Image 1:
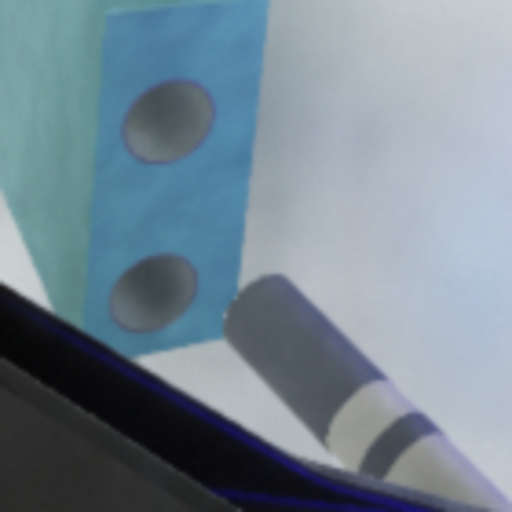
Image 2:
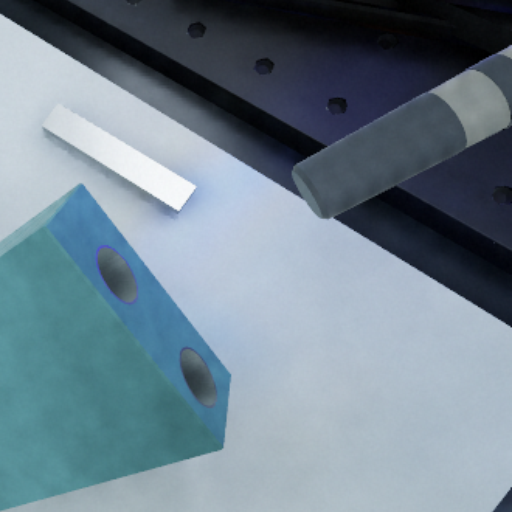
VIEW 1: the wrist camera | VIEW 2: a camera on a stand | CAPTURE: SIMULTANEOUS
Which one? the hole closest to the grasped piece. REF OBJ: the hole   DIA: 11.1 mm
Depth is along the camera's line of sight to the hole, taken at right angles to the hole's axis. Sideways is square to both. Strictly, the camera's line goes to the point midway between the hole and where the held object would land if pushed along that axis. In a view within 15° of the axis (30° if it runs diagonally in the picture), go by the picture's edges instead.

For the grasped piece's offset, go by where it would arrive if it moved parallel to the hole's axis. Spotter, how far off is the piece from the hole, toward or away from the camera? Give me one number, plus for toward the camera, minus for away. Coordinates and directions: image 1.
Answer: -2.0 mm
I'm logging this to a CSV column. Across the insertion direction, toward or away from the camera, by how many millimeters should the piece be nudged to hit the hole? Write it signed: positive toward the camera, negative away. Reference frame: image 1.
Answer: 2.0
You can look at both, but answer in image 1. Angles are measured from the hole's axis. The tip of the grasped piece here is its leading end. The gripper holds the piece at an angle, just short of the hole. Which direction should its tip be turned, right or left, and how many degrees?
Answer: Right, 10 degrees
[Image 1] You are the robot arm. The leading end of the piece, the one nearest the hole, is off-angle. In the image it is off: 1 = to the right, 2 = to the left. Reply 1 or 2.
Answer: 2
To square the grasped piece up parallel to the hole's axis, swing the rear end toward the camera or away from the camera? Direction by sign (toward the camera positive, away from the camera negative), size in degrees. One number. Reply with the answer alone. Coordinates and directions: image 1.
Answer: +13
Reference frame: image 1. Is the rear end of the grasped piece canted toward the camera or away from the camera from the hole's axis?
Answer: away
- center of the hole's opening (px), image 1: (169, 122)
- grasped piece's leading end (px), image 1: (253, 306)
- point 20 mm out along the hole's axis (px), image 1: (226, 212)
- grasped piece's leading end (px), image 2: (306, 195)
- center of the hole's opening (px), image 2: (117, 274)
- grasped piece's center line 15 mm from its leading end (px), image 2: (417, 135)
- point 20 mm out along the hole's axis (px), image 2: (216, 218)
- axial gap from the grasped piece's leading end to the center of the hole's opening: 32.7 mm
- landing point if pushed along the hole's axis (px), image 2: (126, 291)
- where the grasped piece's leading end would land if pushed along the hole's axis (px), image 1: (156, 145)
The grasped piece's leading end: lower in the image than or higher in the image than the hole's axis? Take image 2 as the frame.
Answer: lower
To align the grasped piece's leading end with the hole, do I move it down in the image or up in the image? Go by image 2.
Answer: up
